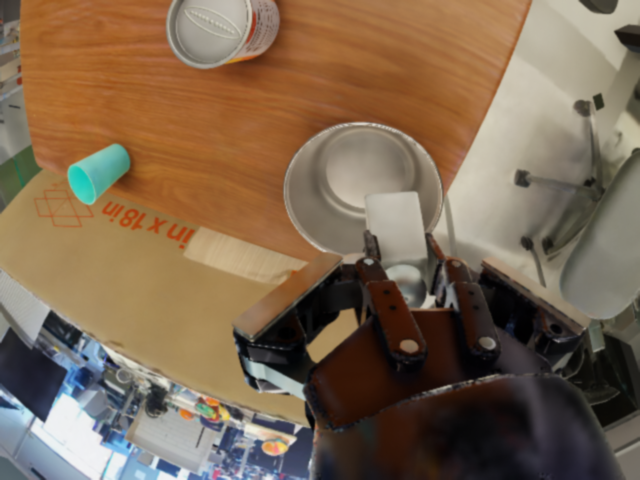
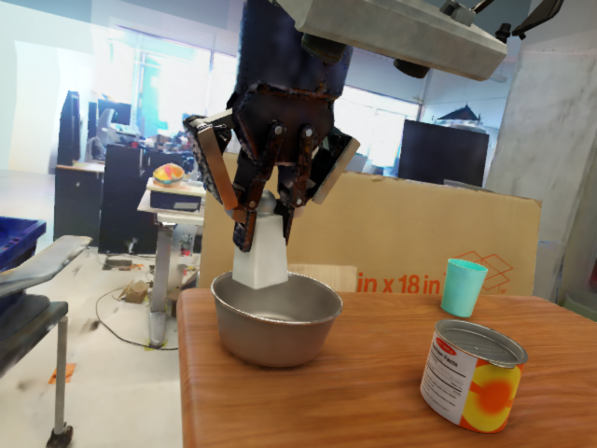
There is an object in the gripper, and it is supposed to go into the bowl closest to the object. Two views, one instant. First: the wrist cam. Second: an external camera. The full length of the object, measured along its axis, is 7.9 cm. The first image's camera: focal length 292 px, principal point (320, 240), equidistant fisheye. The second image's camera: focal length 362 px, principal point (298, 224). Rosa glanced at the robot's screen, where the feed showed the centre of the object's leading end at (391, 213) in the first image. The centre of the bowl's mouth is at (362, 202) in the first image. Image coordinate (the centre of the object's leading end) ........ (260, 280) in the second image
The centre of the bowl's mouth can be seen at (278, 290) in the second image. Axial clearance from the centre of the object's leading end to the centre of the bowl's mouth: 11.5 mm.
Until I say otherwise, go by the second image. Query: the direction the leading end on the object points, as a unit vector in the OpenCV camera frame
[-0.03, 0.98, 0.17]
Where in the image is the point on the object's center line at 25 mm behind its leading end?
(260, 252)
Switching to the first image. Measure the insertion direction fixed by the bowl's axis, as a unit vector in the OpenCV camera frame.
[0.19, -0.61, 0.77]
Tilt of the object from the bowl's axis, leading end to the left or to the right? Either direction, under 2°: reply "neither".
Left
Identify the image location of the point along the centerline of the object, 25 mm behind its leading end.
(395, 237)
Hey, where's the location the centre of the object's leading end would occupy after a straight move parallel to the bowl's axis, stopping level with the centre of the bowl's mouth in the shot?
(390, 204)
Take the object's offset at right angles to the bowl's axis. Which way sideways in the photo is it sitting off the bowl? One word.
right
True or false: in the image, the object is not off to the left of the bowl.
True
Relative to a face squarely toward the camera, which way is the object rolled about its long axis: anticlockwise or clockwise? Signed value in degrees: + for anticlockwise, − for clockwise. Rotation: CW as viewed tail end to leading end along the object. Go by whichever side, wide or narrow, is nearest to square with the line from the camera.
-7
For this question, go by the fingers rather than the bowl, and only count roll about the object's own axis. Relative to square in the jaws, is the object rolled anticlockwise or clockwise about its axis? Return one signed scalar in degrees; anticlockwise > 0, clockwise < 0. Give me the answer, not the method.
8
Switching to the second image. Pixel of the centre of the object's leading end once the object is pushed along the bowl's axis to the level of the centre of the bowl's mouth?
(258, 293)
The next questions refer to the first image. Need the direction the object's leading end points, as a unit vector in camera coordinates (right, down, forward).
[0.08, -0.69, 0.72]
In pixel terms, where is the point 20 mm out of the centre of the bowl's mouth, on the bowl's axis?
(360, 217)
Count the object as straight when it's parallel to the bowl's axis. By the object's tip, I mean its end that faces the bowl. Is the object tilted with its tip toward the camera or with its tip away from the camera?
It's tilted 6° with its tip toward the camera.
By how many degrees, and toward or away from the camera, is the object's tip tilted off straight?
6 degrees, toward the camera.
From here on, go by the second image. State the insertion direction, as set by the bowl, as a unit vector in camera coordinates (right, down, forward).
[-0.16, 0.97, 0.19]
